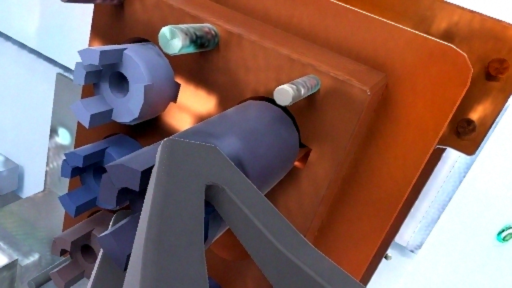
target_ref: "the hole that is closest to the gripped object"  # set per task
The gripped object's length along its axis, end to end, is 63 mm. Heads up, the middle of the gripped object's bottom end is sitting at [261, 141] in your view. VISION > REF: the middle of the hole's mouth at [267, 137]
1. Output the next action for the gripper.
Swing the gripped object's back end 2.3° right and 2.6° toward the top of the picture, pivoting on its leading end. Then push it straight in.
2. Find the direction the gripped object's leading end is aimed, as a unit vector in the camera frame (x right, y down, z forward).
[0.46, -0.31, 0.83]
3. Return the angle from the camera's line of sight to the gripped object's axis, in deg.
32.7°
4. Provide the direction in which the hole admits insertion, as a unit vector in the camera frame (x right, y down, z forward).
[0.43, -0.27, 0.86]
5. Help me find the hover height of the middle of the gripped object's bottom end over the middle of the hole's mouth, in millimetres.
5.6 mm
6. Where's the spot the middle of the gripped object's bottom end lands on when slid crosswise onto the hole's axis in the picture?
[260, 142]
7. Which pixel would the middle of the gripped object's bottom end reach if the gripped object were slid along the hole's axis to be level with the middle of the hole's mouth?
[268, 136]
